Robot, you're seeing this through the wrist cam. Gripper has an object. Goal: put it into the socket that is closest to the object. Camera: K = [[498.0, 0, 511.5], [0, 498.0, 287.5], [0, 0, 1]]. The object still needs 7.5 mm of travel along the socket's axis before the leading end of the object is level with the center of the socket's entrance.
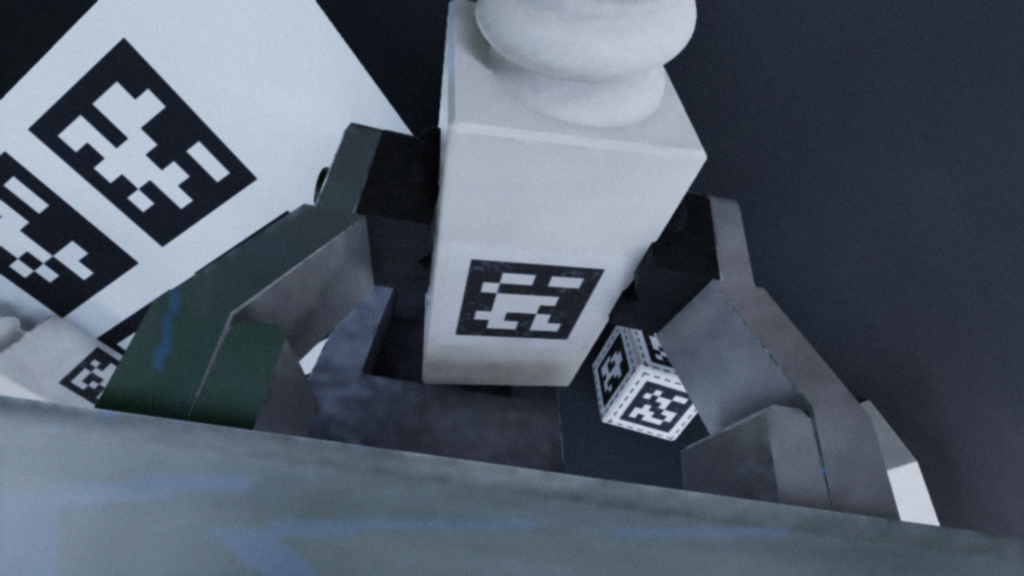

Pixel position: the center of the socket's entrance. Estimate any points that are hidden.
(450, 335)
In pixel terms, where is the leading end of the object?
(493, 323)
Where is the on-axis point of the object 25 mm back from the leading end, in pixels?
(515, 247)
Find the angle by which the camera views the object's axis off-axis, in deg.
35
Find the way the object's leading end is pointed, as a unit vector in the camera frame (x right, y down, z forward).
[-0.19, 0.60, 0.78]
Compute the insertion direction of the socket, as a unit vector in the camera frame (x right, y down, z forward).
[-0.20, 0.81, 0.55]
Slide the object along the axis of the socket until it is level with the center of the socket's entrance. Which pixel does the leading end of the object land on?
(487, 349)
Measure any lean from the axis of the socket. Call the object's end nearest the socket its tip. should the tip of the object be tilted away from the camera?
no
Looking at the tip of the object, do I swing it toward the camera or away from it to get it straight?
Toward
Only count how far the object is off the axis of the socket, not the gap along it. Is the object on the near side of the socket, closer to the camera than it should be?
Yes
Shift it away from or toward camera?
Away
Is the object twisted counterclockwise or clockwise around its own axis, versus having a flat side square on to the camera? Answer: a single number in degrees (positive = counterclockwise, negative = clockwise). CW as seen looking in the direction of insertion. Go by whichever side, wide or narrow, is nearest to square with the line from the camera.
16
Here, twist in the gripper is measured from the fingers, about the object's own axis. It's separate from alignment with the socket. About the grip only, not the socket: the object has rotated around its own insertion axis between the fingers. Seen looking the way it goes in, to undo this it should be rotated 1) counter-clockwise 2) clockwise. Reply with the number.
2
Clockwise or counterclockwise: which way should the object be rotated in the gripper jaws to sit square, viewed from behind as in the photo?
Clockwise
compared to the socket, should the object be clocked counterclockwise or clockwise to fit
clockwise
